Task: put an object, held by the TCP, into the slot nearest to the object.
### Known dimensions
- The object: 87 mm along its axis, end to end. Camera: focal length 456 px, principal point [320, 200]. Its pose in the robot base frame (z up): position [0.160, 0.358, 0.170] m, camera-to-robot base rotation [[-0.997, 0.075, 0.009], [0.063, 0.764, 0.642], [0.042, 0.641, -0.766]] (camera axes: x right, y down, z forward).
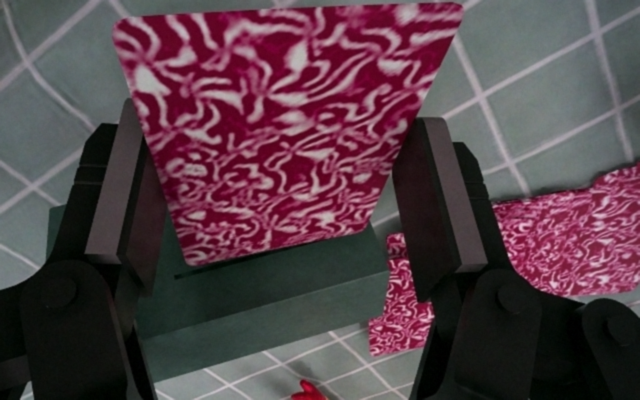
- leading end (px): [279, 248]
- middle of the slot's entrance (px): [258, 255]
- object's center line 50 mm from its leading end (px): [289, 152]
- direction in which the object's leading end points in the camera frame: [-0.12, 0.51, 0.85]
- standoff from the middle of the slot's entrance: 12.0 mm
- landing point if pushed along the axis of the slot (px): [284, 265]
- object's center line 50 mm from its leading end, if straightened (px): [252, 140]

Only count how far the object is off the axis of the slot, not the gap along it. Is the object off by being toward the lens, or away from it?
Toward the lens, 6.7 mm.

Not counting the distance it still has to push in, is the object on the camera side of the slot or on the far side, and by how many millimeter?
On the camera side, 6.7 mm.

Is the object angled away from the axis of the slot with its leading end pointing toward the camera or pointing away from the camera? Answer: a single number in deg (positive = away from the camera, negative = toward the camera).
6

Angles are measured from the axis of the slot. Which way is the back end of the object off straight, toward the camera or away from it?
Toward the camera, by 6°.

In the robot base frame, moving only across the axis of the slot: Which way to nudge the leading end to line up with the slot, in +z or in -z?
-z

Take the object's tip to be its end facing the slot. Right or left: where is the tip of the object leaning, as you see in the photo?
left

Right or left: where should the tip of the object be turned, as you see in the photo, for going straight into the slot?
right

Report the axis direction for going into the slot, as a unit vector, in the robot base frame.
[0.00, 0.96, -0.26]

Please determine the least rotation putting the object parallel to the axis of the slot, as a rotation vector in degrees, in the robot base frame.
[4, 2, 9]

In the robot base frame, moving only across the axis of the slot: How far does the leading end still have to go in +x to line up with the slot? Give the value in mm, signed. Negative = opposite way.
8.9
